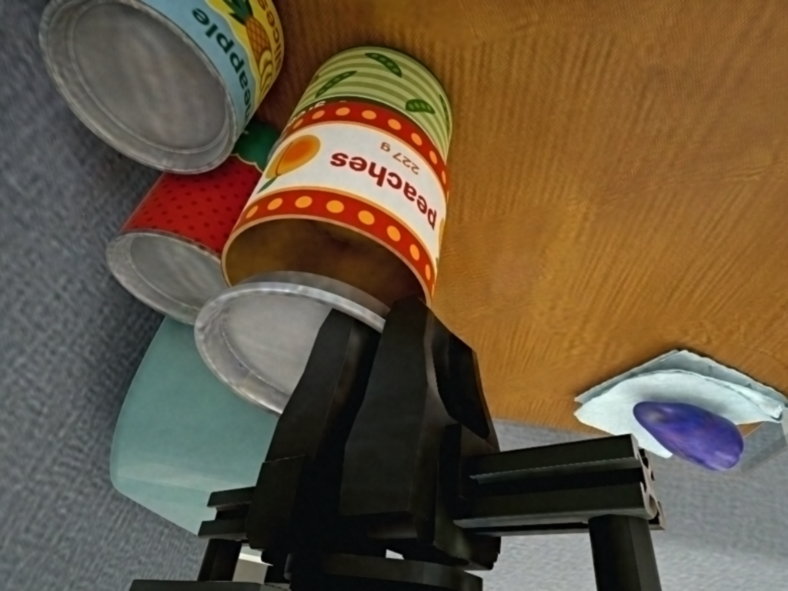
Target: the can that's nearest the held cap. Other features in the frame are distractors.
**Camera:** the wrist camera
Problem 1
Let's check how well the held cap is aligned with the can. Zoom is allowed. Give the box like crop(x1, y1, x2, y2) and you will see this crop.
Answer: crop(130, 80, 550, 500)
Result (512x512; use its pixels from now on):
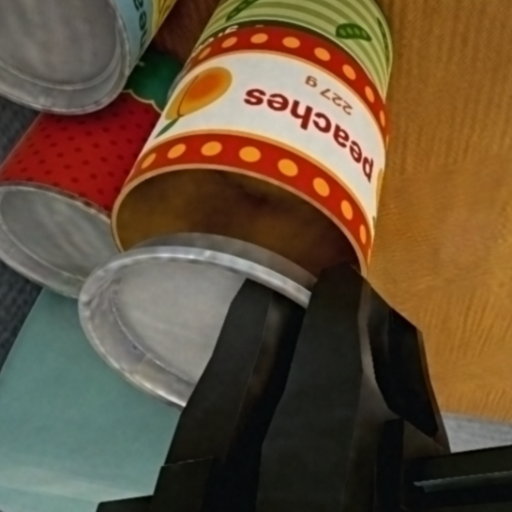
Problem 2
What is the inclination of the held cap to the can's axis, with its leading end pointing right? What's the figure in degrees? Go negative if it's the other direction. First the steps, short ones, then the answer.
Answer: Leading end at (232, 326)
10 mm back along its center line: (218, 361)
If it were straight, that would be at (220, 363)
The difference has a component of 2.7 px left
At about 4.48 px/mm, that's 2.7 / 4.48 = 0.6 mm
Its rear end leans asin(0.6 / 10) = 3° that way, so its leading end points right
Answer: 3
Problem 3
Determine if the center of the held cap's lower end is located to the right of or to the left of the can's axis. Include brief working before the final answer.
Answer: Leading end at (232, 326), can at (238, 260)
Gap along the axis ≈ 18.5 mm
Pushed straight in, it lands at (252, 265)
Its miss has a component of 14.9 px right
Scale that way ≈ 3.97 px/mm
Offset = 14.9 / 3.97 = 3.8 mm
Answer: right
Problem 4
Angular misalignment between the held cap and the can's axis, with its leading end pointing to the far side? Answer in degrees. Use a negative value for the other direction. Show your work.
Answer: Leading end at (232, 326)
10 mm back along its center line: (218, 361)
If it were straight, that would be at (220, 363)
The difference has a component of 1.6 px to the near side
At about 1.93 px/mm, that's 1.6 / 1.93 = 0.8 mm
Its rear end leans asin(0.8 / 10) = 5° that way, so its leading end points to the far side
Answer: 5
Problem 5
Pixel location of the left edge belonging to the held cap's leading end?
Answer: (109, 281)
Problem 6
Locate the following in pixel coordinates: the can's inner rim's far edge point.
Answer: (220, 319)
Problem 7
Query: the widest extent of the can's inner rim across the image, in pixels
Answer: 253 px
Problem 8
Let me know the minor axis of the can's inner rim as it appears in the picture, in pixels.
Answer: 144 px
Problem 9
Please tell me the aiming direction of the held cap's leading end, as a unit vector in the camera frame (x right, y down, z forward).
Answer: [0.21, -0.71, 0.67]
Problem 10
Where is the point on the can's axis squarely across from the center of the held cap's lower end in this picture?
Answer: (217, 321)
